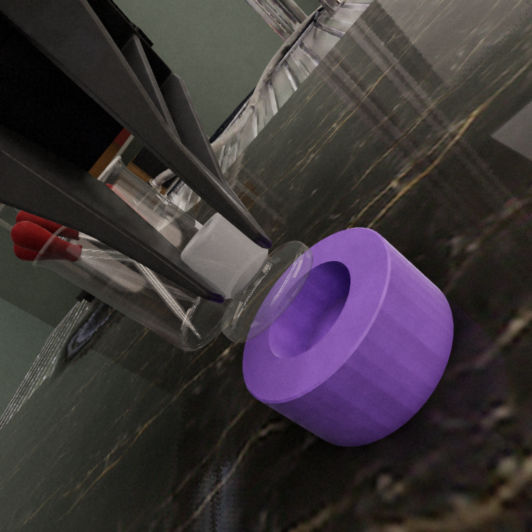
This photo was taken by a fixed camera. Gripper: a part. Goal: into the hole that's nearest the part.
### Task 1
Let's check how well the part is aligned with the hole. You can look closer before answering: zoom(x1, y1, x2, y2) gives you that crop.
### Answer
zoom(110, 190, 390, 470)
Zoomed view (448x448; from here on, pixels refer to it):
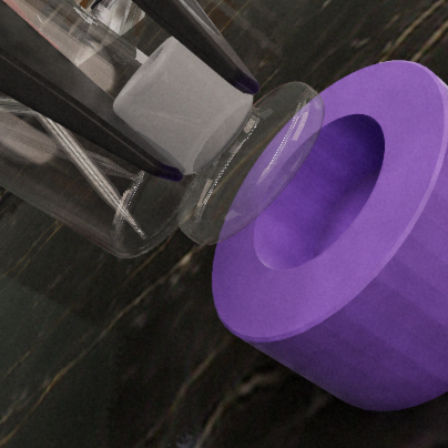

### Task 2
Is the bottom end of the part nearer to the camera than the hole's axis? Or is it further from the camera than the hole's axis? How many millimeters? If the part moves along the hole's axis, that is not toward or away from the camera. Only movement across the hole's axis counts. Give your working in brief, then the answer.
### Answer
Leading end at (260, 170), hole at (315, 188)
Gap along the axis ≈ 14.7 mm
Pushed straight in, it lands at (312, 208)
Its miss has a component of 9.9 px nearer to the camera
Scale that way ≈ 2.36 px/mm
Offset = 9.9 / 2.36 = 4.2 mm
=> 4.2 mm nearer

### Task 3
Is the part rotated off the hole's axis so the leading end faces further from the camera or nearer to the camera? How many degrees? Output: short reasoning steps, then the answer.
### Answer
Leading end at (260, 170)
30 mm back along its center line: (144, 72)
If it were straight, that would be at (140, 82)
The difference has a component of 4.0 px further from the camera
At about 1.16 px/mm, that's 4.0 / 1.16 = 3.4 mm
Its rear end leans asin(3.4 / 30) = 7° that way, so its leading end points nearer to the camera
=> 7° nearer

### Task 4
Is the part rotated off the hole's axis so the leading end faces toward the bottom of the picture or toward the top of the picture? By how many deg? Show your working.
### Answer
Leading end at (260, 170)
30 mm back along its center line: (144, 72)
If it were straight, that would be at (140, 82)
The difference has a component of 10.3 px toward the top of the picture
At about 5.37 px/mm, that's 10.3 / 5.37 = 1.9 mm
Its rear end leans asin(1.9 / 30) = 4° that way, so its leading end points toward the bottom of the picture
=> 4° down
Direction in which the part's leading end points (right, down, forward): [0.73, 0.63, 0.25]
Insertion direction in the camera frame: [0.74, 0.57, 0.37]
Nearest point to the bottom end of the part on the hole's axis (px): (264, 150)
